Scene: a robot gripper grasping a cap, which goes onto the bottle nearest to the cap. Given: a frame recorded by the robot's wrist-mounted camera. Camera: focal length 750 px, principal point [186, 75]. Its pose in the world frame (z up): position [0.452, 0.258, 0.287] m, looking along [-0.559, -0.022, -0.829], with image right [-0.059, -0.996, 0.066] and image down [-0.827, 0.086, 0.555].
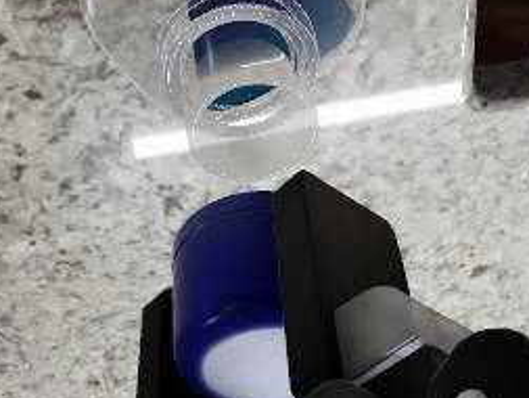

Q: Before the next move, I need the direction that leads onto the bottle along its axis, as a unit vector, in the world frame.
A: [0.00, 0.00, -1.00]

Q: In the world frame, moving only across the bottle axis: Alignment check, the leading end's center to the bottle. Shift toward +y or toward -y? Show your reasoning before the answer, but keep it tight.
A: Move to the right ≈ 3.7 mm, along [0.15, -0.99, 0.00]
Move further from the camera ≈ -13.0 mm, along [-0.99, -0.15, 0.00]
y: 3.7 × -0.99 + -13.0 × -0.15 = -1.7 mm
=> -y

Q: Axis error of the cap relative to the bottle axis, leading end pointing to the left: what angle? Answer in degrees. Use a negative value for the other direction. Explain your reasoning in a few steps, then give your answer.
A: Leading end at [257, 251]
20 mm back along its center line: [268, 349]
If it were straight, that would be at [276, 347]
The difference has a component of 8.1 px to the left
At about 6.36 px/mm, that's 8.1 / 6.36 = 1.3 mm
Its rear end leans asin(1.3 / 20) = 4° that way, so its leading end points to the right
=> -4

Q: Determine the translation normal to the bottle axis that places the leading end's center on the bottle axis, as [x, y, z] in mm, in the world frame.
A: [13.4, -1.8, 0.0]

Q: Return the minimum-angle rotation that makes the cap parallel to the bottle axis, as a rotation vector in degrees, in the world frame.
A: [3, 1, 0]

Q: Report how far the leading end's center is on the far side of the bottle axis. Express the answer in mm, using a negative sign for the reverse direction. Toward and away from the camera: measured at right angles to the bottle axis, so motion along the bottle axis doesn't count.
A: 13.0

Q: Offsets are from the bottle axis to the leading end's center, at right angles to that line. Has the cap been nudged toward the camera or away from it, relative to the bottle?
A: Away from it

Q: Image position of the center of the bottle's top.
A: [253, 131]

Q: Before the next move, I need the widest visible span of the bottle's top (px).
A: 135 px

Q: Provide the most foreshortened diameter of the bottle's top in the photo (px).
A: 104 px

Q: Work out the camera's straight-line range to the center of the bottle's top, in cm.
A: 14.3 cm

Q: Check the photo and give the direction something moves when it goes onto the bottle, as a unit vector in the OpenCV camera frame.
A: [-0.07, -0.56, 0.83]

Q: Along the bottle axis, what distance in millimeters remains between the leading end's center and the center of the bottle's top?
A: 17.6 mm

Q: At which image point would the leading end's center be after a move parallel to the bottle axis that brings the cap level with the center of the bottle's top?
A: [244, 185]
